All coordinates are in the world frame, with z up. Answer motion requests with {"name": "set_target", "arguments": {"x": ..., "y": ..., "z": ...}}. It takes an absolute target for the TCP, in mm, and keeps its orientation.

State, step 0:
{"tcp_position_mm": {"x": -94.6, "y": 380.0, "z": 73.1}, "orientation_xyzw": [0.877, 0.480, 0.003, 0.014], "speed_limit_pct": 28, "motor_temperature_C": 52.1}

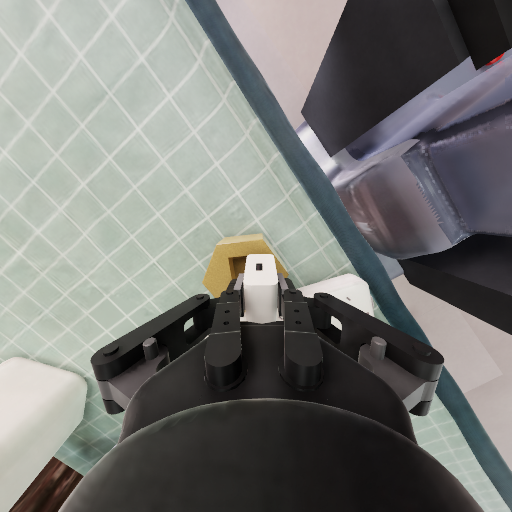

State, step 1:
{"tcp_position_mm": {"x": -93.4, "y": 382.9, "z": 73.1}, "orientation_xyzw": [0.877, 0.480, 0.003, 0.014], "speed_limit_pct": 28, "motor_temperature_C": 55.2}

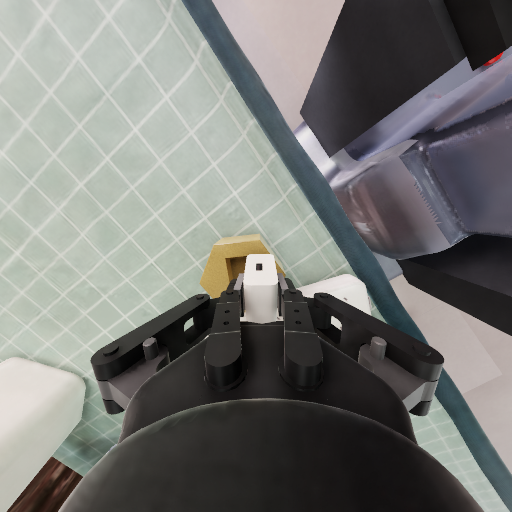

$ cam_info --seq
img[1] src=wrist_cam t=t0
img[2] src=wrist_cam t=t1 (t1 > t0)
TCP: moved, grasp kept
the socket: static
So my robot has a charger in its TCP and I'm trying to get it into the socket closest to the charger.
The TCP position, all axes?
{"x": -93.4, "y": 382.9, "z": 73.1}

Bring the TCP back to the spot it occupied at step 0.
{"name": "set_target", "arguments": {"x": -94.6, "y": 380.0, "z": 73.1}}
